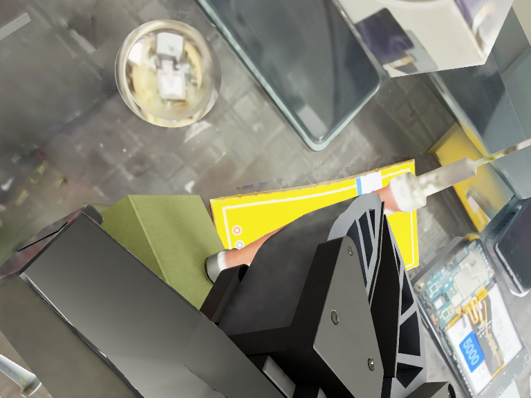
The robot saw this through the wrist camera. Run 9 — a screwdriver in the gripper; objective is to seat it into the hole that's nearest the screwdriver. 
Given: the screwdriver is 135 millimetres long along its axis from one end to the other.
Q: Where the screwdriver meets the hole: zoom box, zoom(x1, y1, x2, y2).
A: zoom(180, 220, 280, 320)
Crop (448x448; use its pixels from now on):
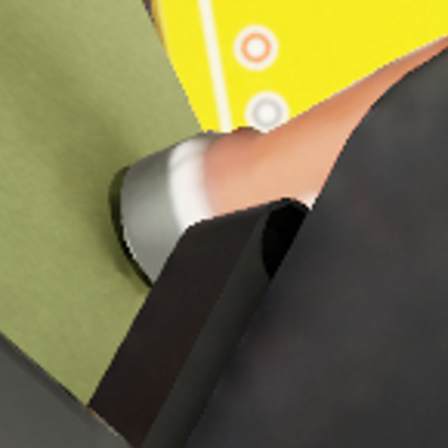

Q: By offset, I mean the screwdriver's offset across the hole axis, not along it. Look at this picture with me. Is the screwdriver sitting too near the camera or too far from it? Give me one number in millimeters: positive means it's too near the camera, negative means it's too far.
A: +3.3 mm

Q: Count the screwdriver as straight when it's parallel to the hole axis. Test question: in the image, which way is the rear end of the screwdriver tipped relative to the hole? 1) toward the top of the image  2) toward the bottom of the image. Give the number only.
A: 2

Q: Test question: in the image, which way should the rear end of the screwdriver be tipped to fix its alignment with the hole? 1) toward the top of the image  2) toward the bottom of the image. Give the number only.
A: 1

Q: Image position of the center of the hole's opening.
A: [159, 235]

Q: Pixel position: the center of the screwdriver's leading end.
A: [148, 235]

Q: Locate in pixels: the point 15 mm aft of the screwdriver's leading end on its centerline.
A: [266, 188]

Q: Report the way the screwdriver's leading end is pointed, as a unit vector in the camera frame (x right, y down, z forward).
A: [-0.82, 0.39, 0.42]

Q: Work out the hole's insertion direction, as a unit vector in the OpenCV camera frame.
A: [-0.81, 0.48, 0.33]

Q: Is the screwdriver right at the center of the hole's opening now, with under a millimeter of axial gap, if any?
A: yes

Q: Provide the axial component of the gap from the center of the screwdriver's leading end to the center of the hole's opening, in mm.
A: 0.8

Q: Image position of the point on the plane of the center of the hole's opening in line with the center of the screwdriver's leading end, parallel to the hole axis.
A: [142, 239]

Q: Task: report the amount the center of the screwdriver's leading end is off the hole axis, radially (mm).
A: 3.4
